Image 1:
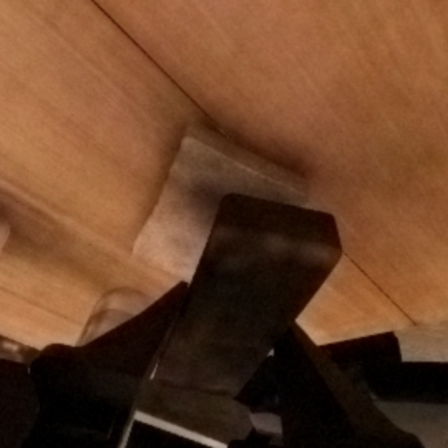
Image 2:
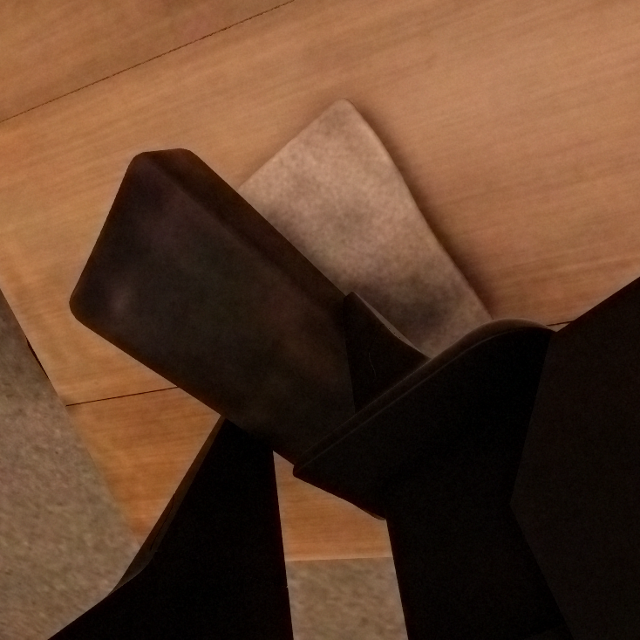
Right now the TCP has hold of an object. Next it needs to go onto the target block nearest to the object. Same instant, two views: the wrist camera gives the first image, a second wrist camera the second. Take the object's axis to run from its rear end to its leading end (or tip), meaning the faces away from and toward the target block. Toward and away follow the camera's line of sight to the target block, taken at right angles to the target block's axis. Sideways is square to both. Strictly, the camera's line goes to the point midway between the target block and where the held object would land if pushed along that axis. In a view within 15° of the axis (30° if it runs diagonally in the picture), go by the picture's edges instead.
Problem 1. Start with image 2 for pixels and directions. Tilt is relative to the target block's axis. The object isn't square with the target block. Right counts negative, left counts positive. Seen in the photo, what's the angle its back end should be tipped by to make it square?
11°
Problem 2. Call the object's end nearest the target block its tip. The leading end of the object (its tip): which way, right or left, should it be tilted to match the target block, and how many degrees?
Right, 11°
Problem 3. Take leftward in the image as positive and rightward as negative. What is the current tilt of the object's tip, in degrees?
11°
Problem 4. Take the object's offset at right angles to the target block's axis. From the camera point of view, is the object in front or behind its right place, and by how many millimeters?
Behind, 22.1 mm
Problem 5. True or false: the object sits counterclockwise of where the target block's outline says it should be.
True.
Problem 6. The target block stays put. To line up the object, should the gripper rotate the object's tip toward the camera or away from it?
Rotate the tip 3° away from the camera.
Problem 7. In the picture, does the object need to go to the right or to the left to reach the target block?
It needs to go to the right.
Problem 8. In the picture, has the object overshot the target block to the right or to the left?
It has overshot to the left.
